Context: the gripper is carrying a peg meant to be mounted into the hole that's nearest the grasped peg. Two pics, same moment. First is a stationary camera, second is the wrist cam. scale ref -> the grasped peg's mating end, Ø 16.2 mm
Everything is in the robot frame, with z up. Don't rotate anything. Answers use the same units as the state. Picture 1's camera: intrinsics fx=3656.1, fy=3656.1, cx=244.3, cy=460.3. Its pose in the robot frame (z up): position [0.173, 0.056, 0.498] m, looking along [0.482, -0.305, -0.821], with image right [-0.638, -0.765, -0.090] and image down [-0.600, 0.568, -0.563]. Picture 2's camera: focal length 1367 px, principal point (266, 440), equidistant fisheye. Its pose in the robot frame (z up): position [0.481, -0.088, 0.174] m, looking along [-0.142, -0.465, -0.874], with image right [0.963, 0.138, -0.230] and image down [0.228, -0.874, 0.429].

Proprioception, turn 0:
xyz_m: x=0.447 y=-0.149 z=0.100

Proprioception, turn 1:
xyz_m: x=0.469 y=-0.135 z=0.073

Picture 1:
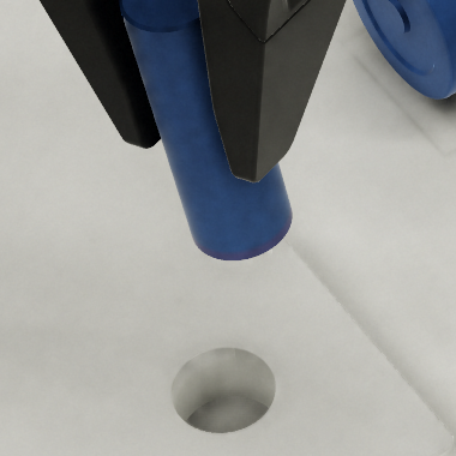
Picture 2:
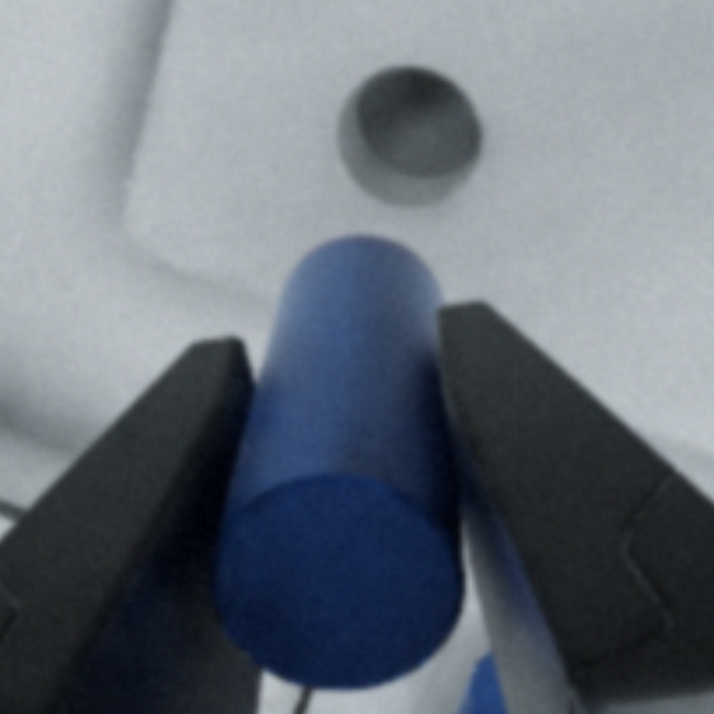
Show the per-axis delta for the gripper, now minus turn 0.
x=0.022 y=0.014 z=-0.027
